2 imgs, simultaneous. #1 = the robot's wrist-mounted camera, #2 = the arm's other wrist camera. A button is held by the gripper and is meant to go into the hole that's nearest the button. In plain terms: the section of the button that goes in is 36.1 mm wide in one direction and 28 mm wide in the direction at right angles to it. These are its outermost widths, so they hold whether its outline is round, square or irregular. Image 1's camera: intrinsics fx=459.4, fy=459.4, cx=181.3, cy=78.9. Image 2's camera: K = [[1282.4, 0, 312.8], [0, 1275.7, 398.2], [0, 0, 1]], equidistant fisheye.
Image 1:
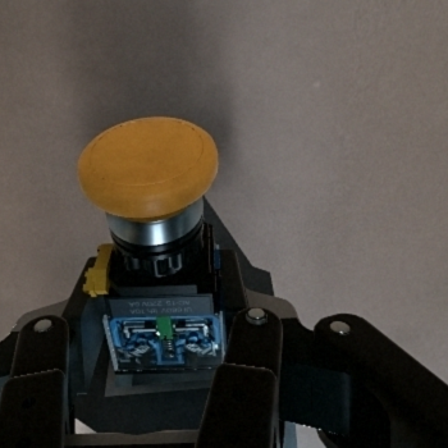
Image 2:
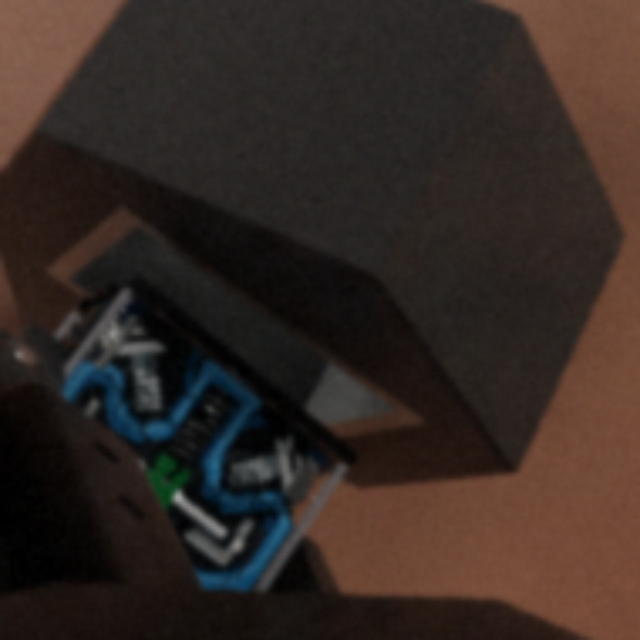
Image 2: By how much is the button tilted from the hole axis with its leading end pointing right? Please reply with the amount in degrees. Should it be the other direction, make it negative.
5.4

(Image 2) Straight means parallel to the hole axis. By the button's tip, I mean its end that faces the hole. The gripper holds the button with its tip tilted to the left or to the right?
The tip is tilted to the right.

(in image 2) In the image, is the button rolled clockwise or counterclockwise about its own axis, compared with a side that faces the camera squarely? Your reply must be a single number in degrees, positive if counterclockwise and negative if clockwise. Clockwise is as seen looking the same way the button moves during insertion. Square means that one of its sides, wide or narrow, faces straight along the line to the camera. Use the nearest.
-13.9

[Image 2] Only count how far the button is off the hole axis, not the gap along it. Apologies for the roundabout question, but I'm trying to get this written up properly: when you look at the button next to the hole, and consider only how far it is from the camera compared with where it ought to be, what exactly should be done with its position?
Move it farther from the camera

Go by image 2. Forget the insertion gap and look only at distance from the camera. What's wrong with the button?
Too close to the camera.

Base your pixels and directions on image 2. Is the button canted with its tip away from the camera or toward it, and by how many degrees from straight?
Tip toward the camera, 2.8°

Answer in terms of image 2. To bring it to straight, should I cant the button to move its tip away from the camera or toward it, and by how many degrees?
Tip away from the camera, 2.8°

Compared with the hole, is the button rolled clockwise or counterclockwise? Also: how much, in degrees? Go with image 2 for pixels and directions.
clockwise, 1.0 degrees

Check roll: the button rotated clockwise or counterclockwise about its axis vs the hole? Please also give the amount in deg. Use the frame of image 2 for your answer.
clockwise, 1.0 degrees
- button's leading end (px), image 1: (172, 333)
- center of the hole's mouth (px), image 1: (175, 333)
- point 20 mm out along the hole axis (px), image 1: (165, 299)
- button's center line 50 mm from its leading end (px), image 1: (157, 223)
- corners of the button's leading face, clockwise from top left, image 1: (127, 299), (222, 296), (227, 372), (115, 375)
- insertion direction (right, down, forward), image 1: [0.16, 0.86, 0.49]
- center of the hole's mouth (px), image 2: (223, 341)
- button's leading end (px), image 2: (212, 372)
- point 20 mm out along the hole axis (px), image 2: (150, 467)
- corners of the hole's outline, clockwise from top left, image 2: (67, 279), (137, 226), (398, 410), (291, 432)
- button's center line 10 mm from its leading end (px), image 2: (168, 433)
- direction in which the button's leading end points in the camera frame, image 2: [0.54, -0.79, 0.28]
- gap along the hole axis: 5.5 mm
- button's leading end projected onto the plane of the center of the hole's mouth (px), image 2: (232, 338)
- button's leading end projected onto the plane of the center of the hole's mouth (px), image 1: (175, 342)
